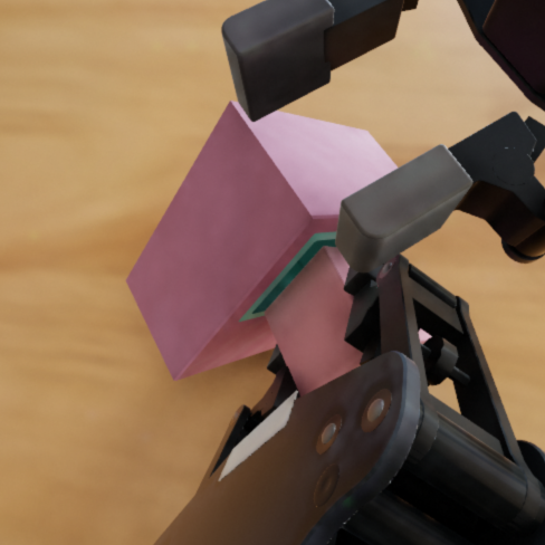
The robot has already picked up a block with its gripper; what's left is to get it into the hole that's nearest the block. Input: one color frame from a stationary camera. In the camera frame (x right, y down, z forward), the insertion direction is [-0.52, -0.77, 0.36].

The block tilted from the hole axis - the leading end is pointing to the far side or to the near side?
Far side
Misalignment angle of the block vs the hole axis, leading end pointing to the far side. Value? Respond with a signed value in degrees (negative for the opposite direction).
9
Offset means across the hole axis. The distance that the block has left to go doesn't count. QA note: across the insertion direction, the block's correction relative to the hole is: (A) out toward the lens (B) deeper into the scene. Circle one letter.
A
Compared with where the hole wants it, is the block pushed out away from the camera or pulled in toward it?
Pushed out
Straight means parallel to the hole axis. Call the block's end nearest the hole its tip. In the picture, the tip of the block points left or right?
right
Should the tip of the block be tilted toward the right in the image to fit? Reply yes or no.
no
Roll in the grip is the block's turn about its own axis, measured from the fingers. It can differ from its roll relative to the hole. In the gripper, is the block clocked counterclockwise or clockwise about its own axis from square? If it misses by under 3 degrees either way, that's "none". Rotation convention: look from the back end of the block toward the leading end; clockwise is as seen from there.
none
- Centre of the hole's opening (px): (319, 273)
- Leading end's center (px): (329, 281)
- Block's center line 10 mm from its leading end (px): (344, 309)
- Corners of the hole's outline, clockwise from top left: (315, 240), (383, 234), (321, 297), (250, 314)
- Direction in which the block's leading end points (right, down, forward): [-0.41, -0.77, 0.49]
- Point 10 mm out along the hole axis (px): (338, 301)
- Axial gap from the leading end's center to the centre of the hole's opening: 3.0 mm
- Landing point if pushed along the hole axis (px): (323, 273)
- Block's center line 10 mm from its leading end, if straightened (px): (348, 309)
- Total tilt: 10 degrees
